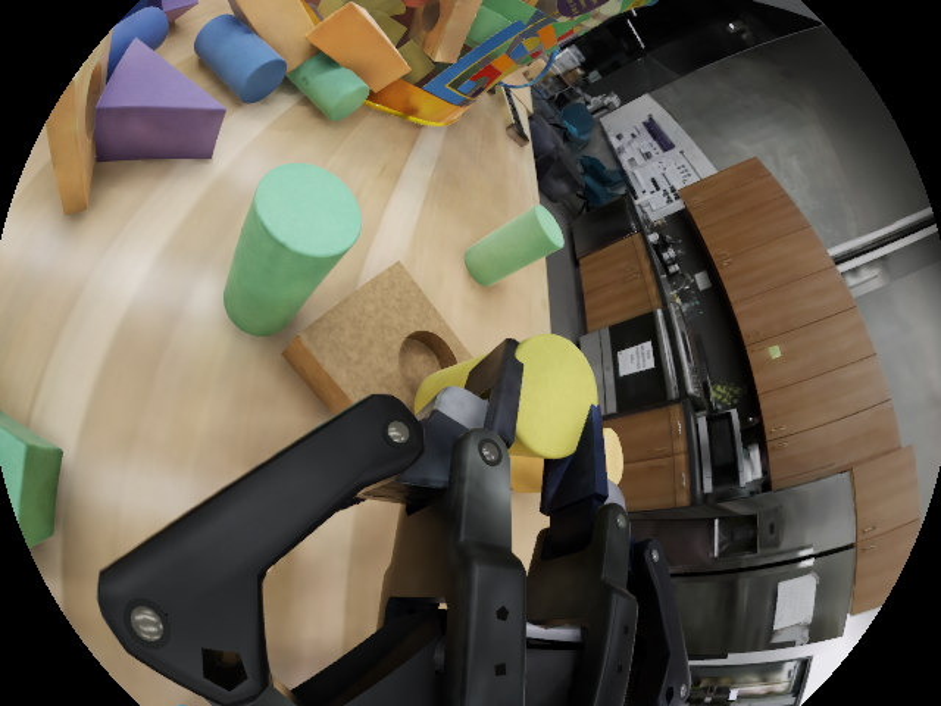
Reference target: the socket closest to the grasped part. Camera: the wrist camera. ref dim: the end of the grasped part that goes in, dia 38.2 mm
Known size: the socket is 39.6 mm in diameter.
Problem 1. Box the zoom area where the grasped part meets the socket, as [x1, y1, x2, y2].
[350, 220, 680, 550]
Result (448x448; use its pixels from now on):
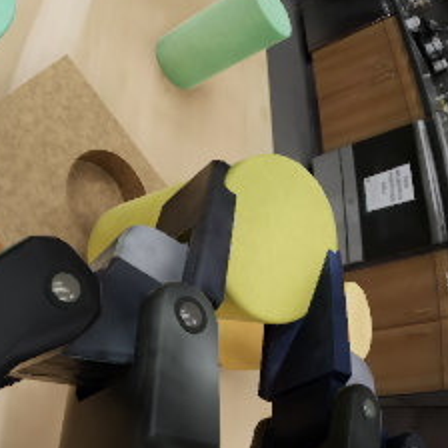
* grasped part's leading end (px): (136, 255)
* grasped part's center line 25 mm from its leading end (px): (172, 252)
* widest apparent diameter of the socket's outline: 106 px
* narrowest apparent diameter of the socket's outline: 77 px
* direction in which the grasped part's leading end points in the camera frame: [-0.48, 0.19, 0.85]
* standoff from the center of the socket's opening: 8 mm
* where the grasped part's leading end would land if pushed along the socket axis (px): (122, 259)
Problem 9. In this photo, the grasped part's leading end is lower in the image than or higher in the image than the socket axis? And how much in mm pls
22 mm lower
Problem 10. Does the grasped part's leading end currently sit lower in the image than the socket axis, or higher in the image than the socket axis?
lower
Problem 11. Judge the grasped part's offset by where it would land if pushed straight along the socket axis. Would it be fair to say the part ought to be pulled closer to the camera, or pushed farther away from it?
pushed
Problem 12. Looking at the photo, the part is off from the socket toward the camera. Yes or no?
Yes
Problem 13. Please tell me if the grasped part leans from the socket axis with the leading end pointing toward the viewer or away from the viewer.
away
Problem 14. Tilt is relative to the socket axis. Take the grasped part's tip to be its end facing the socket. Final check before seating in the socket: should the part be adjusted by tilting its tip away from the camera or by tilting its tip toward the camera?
It should be adjusted by tilting its tip 18° toward the camera.
